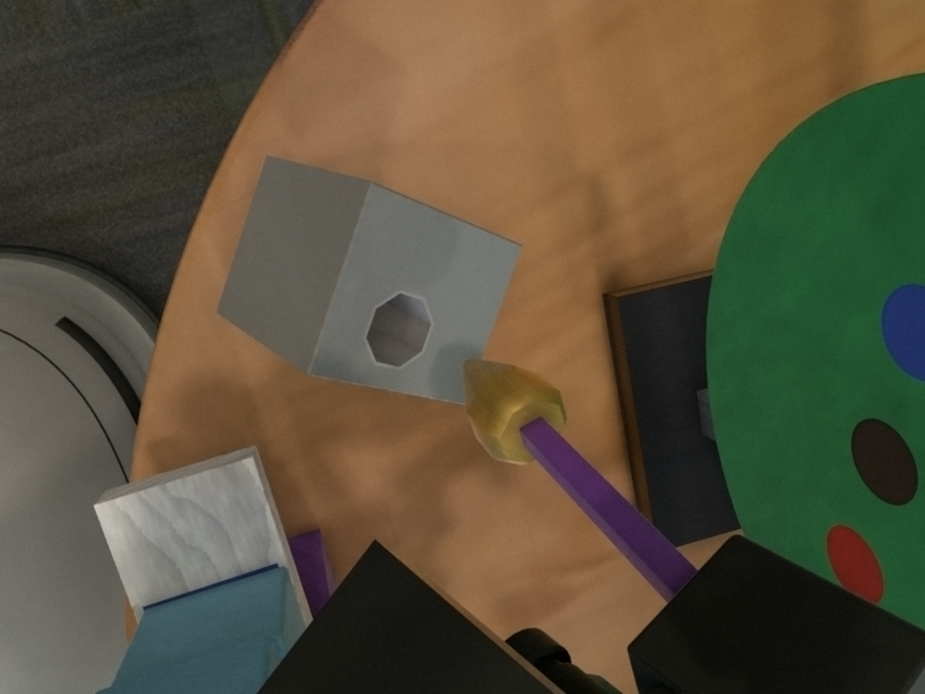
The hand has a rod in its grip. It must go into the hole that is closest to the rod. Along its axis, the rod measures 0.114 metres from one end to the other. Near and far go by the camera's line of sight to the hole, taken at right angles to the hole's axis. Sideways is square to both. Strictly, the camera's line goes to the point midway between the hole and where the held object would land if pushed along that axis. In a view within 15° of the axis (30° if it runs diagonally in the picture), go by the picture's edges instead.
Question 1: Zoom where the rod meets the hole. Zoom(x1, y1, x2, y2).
zoom(200, 130, 740, 670)
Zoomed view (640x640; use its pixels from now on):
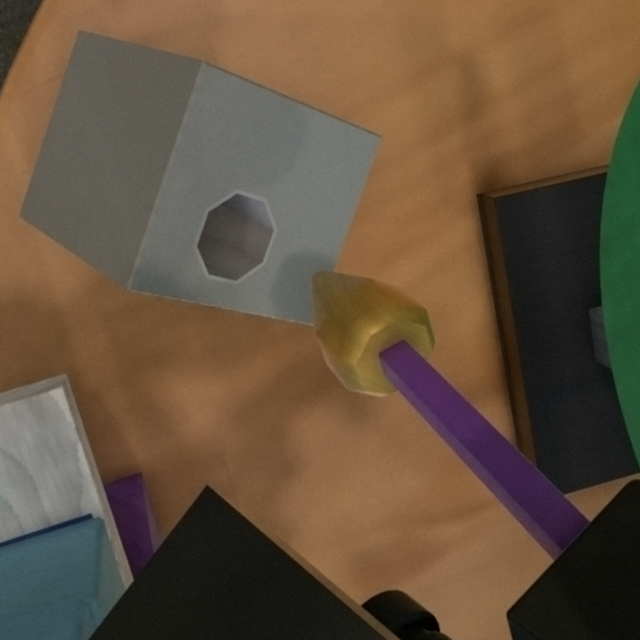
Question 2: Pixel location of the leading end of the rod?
(319, 280)
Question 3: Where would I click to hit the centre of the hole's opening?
(236, 237)
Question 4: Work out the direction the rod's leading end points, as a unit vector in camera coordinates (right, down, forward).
[-0.41, -0.41, 0.81]
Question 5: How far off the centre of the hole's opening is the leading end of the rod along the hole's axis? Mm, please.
20.8 mm
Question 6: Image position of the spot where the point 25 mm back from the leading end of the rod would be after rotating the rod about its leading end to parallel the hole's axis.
(447, 343)
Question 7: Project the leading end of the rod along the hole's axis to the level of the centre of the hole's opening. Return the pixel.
(238, 239)
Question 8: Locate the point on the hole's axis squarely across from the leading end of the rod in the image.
(317, 278)
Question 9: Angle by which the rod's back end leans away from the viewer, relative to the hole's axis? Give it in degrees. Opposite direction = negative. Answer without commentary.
-9
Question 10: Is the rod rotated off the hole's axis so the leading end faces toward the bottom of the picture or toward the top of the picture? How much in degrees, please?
up, 12°
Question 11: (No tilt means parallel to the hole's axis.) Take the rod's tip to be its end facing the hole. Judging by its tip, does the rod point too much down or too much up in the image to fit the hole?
up
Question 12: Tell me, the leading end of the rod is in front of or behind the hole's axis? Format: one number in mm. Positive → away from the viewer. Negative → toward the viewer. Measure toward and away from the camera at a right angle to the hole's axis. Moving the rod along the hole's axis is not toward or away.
0.5
